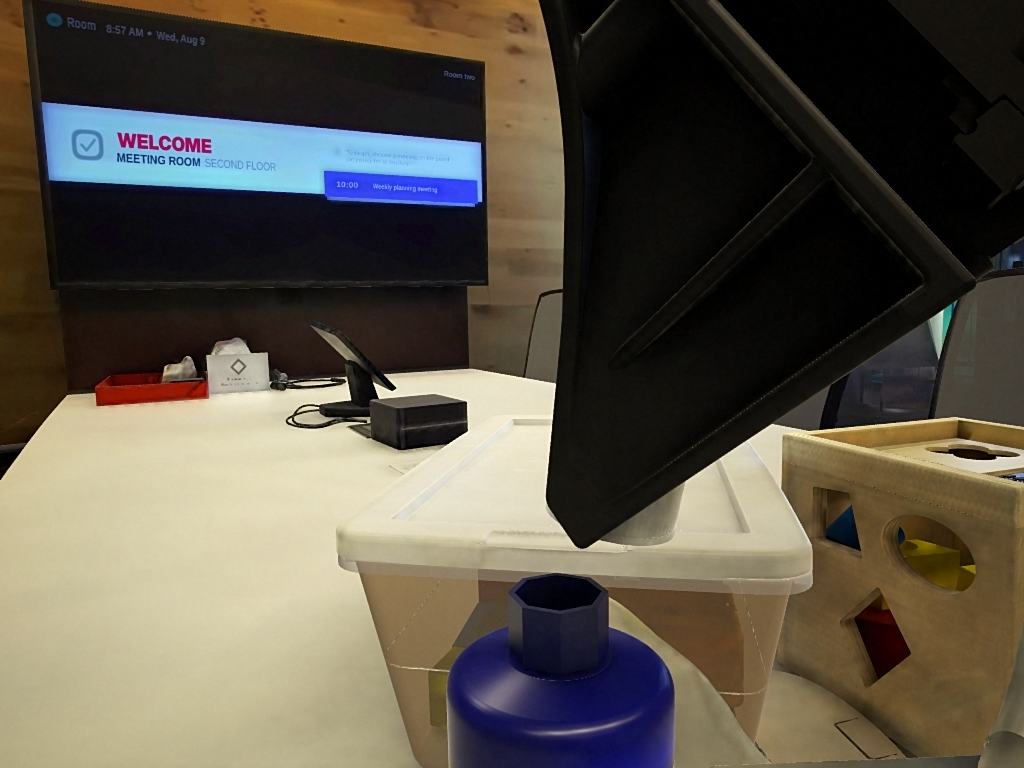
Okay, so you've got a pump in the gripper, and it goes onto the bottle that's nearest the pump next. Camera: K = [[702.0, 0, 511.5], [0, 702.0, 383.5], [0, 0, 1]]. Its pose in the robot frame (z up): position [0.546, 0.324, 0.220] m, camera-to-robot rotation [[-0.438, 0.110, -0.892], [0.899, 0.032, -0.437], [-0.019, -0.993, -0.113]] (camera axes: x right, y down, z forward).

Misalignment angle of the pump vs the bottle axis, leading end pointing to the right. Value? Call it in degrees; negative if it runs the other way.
-11
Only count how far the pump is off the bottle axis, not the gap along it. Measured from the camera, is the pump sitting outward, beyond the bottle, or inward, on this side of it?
Inward
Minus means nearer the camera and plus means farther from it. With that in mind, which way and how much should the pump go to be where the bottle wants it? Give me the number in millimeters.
+2 mm
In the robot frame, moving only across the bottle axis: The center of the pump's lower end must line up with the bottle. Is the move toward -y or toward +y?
-y
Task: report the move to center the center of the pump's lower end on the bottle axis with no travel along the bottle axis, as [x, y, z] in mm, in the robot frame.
[1.7, -11.4, 0.0]
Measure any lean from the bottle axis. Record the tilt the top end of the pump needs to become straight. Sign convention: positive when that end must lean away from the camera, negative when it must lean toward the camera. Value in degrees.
3°
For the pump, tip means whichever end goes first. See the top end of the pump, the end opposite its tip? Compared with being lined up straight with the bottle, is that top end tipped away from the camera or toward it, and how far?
Toward the camera, 3 degrees.
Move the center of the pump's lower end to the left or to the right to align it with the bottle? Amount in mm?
Left, 11 mm
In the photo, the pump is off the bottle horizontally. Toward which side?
The right side
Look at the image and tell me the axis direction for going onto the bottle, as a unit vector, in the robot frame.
[0.00, 0.00, -1.00]
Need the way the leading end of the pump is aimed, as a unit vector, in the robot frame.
[0.01, -0.19, -0.98]
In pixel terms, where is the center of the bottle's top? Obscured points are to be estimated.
(557, 591)
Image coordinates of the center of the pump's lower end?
(609, 517)
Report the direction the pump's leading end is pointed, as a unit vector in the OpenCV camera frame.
[-0.16, 0.97, 0.18]
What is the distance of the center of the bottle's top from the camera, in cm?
16.2 cm
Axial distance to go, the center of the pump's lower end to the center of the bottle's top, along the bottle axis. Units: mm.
18 mm
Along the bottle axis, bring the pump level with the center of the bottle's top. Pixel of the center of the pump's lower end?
(609, 597)
